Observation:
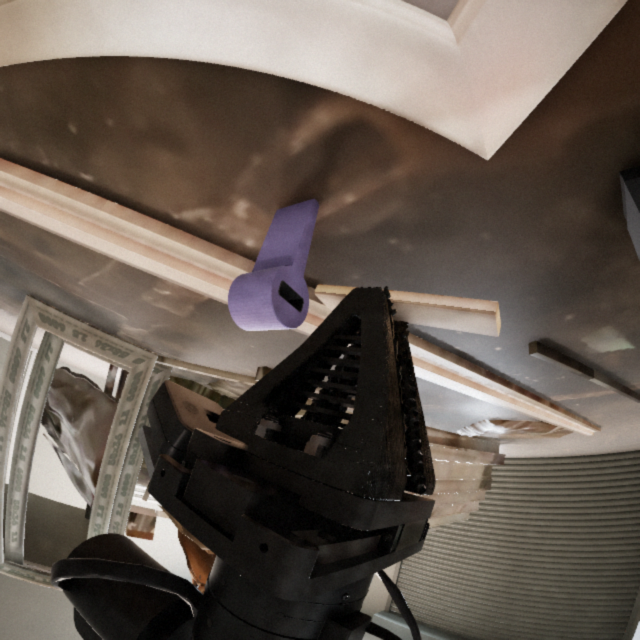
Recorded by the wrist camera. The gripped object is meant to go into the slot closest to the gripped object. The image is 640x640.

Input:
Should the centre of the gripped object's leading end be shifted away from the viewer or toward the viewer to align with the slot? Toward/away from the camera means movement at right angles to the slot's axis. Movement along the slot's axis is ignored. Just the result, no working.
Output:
away
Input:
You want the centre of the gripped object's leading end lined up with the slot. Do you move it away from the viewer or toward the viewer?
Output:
away
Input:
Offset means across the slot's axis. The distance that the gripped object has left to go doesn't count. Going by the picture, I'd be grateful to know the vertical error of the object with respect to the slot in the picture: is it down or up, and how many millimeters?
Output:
Down, 3 mm
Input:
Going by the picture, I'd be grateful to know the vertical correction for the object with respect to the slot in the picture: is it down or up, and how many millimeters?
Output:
Up, 3 mm
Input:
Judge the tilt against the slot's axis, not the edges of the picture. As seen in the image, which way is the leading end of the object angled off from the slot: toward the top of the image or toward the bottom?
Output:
top
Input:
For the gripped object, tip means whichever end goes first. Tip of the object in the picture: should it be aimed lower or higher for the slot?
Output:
lower
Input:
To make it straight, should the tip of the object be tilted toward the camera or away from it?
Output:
The tip should be tilted 10° toward the camera.
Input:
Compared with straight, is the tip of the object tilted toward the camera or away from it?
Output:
The tip is tilted 10° away from the camera.
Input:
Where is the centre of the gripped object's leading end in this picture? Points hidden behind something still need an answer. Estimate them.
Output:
(325, 298)
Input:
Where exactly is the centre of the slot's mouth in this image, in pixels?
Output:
(291, 296)
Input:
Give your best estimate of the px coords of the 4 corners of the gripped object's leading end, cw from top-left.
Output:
(318, 283), (337, 303), (332, 312), (313, 293)
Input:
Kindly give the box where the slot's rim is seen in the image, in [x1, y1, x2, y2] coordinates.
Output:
[278, 280, 303, 312]
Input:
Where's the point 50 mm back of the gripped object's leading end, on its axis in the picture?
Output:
(422, 310)
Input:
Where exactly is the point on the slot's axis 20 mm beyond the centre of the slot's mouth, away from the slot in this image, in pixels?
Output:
(324, 293)
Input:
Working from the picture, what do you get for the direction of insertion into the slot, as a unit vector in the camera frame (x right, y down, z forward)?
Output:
[-0.85, 0.05, 0.52]
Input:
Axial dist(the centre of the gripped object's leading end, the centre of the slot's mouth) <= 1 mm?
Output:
no
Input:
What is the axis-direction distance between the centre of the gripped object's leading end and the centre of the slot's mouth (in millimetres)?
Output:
22 mm
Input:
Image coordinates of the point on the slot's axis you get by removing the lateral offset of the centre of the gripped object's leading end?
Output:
(327, 292)
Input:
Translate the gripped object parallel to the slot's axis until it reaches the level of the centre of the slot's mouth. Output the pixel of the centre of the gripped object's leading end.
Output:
(290, 302)
